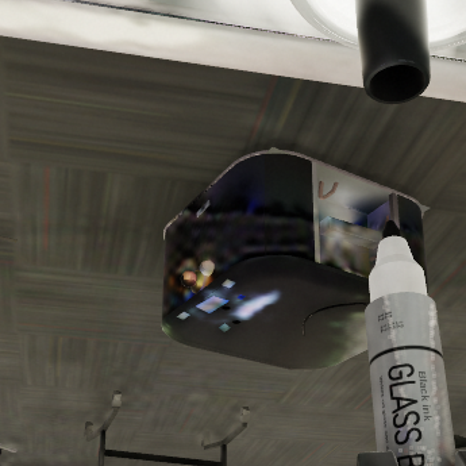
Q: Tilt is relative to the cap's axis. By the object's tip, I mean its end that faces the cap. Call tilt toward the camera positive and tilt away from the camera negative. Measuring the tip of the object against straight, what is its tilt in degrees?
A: -5°
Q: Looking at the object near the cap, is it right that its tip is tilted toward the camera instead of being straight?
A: No
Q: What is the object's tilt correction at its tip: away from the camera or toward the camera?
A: The tip needs 5° toward the camera.
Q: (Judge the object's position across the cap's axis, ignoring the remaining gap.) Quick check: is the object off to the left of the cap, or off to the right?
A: It's off to the left.
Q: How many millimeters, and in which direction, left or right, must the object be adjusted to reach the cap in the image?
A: 4.2 mm, right
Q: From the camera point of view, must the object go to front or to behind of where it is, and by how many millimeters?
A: To front, 6.0 mm
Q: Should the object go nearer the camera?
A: Yes
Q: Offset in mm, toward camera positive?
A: -6.0 mm
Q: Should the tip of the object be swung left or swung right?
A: It should be swung right.
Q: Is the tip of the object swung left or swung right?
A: It's swung left.
